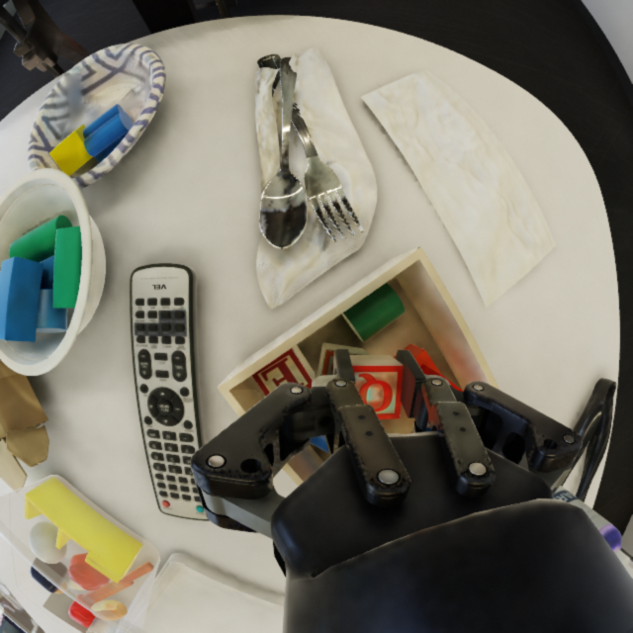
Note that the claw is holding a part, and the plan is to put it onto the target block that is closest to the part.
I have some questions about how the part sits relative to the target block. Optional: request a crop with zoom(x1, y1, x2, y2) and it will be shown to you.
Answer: zoom(290, 270, 450, 430)
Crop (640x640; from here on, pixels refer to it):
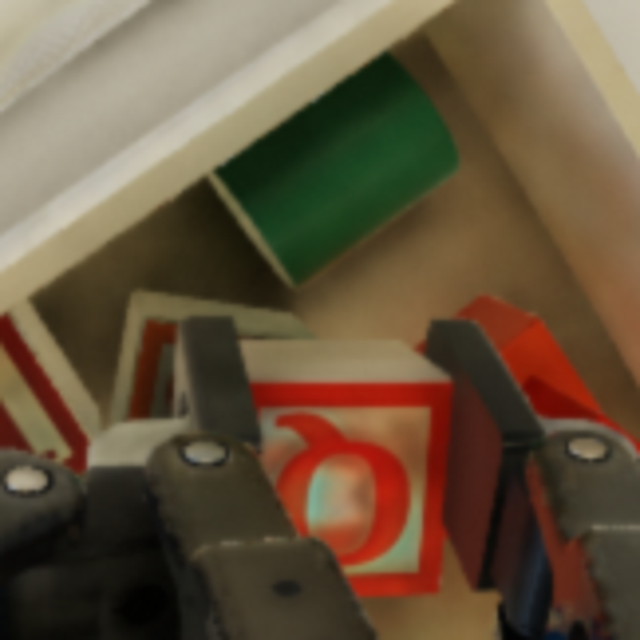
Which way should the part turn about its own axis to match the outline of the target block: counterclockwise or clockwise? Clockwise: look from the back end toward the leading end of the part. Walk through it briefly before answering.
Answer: Across its leading end, its midline runs from [204, 436] to [397, 434]
Matched to the target block, that would run from [205, 422] to [395, 448]
So it's rolled about 8° counterclockwise
=> clockwise
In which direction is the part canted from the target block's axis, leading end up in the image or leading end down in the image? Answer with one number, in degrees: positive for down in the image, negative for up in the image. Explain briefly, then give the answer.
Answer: Leading end at [302, 435]
20 mm back along its center line: [327, 472]
If it were straight, that would be at [330, 473]
The difference has a component of 1.5 px up in the image
At about 6.94 px/mm, that's 1.5 / 6.94 = 0.2 mm
Its back end leans asin(0.2 / 20) = 1° that way, so its leading end points down in the image
=> 1
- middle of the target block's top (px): [221, 423]
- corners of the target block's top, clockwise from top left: [142, 316], [331, 344], [295, 525], [110, 501]
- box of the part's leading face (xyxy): [200, 337, 403, 531]
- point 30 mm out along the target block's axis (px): [250, 480]
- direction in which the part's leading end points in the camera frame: [-0.02, -0.05, 1.00]
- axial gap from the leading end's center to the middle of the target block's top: 6.0 mm
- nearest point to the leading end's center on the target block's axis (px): [226, 433]
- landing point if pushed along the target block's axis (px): [294, 426]
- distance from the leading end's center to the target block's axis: 11.7 mm
